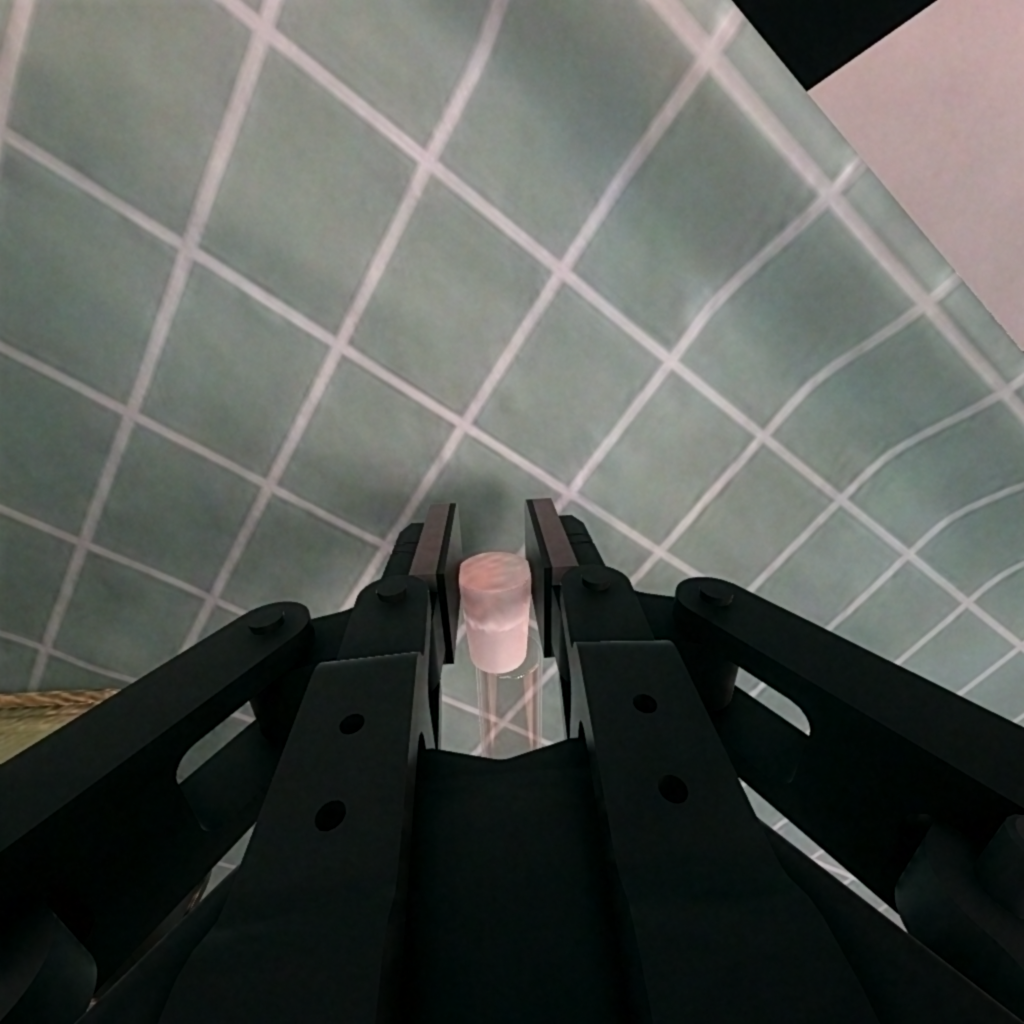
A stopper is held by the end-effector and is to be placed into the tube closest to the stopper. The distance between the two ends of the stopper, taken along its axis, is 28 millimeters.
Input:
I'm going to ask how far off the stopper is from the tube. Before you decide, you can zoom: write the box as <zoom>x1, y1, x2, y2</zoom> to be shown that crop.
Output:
<zoom>410, 540, 610, 740</zoom>
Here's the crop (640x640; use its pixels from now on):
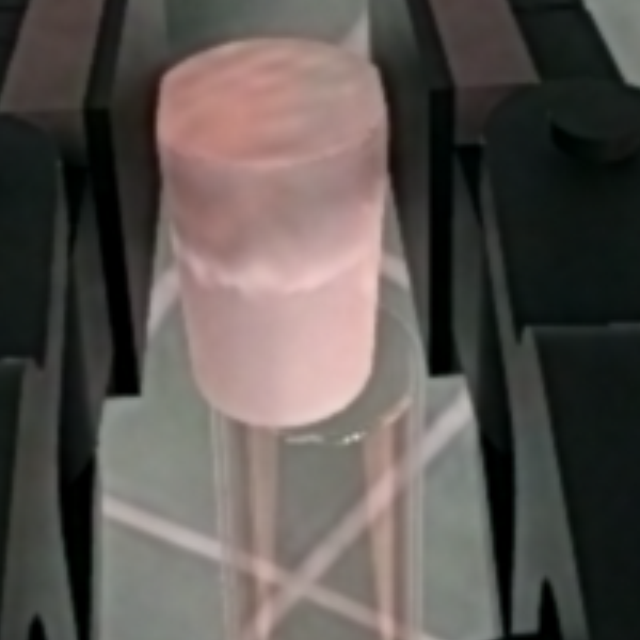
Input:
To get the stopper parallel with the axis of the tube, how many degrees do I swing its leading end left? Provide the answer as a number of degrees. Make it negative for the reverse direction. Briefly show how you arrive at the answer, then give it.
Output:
Leading end at (282,365)
20 mm back along its center line: (274,177)
If it were straight, that would be at (275,177)
The difference has a component of 0.5 px left
At about 12.04 px/mm, that's 0.5 / 12.04 = 0.0 mm
Its back end leans asin(0.0 / 20) = 0° that way
Answer: 0
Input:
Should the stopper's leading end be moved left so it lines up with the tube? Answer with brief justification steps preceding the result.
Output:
Leading end at (282,365), tube at (316,359)
Gap along the axis ≈ 2.3 mm
Pushed straight in, it lands at (283,385)
Its miss has a component of 33.7 px left
Scale that way ≈ 11.03 px/mm
Offset = 33.7 / 11.03 = 3.1 mm
Answer: No
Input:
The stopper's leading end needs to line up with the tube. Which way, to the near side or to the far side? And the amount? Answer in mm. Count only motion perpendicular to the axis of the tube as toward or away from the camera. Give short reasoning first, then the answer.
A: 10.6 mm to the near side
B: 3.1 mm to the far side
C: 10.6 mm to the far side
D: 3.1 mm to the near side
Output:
Leading end at (282,365), tube at (316,359)
Gap along the axis ≈ 2.3 mm
Pushed straight in, it lands at (283,385)
Its miss has a component of 24.3 px to the near side
Scale that way ≈ 7.83 px/mm
Offset = 24.3 / 7.83 = 3.1 mm
Answer: B
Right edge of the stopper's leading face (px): (372,361)
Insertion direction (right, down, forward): [0.02, 0.91, 0.41]
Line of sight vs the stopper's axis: 48 degrees
